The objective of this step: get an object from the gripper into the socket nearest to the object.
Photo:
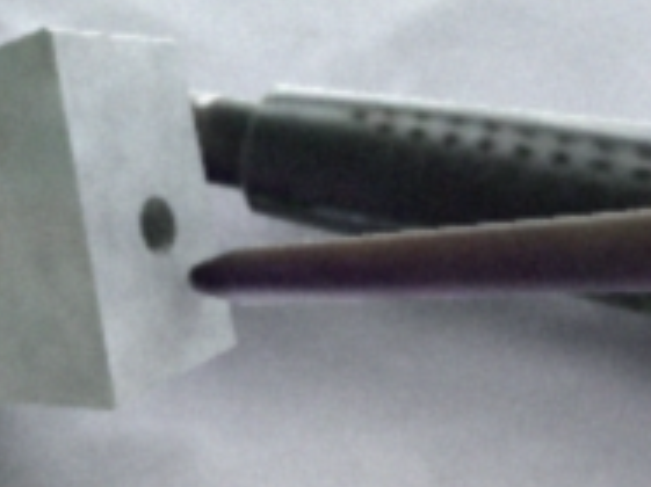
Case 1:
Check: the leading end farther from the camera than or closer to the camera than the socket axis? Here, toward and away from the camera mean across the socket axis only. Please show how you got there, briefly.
Leading end at (196, 278), socket at (158, 225)
Gap along the axis ≈ 1.3 mm
Pushed straight in, it lands at (186, 279)
Its miss has a component of 21.1 px farther from the camera
Scale that way ≈ 5.1 px/mm
Offset = 21.1 / 5.1 = 4.1 mm
Answer: farther
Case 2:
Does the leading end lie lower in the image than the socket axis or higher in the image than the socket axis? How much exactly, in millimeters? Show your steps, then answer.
Leading end at (196, 278), socket at (158, 225)
Gap along the axis ≈ 1.3 mm
Pushed straight in, it lands at (186, 279)
Its miss has a component of 56.1 px down in the image
Scale that way ≈ 9.12 px/mm
Offset = 56.1 / 9.12 = 6.2 mm
Answer: 6.2 mm lower
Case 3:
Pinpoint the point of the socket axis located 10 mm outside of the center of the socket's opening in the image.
(240, 215)
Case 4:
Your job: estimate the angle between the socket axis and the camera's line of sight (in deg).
55
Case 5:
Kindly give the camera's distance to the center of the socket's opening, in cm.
8.3 cm
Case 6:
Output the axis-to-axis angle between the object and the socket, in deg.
0
